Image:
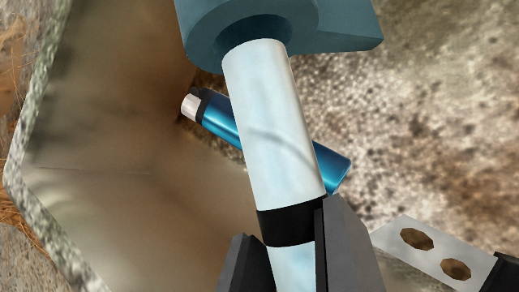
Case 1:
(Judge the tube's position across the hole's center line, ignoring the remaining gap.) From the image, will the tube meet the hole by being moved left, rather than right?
No
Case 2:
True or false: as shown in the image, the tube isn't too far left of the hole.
False
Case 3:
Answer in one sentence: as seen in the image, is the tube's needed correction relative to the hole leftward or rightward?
Its needed correction is rightward.
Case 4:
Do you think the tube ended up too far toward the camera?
No
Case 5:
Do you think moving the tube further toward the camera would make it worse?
No
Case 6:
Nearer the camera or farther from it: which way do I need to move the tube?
Nearer the camera.
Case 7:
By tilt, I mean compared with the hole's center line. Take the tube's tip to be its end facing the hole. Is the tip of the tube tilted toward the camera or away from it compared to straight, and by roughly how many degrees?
Toward the camera, 2°
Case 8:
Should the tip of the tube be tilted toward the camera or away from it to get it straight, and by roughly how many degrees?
Away from the camera, 2°
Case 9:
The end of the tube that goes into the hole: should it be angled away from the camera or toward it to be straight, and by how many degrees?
Away from the camera, 2°
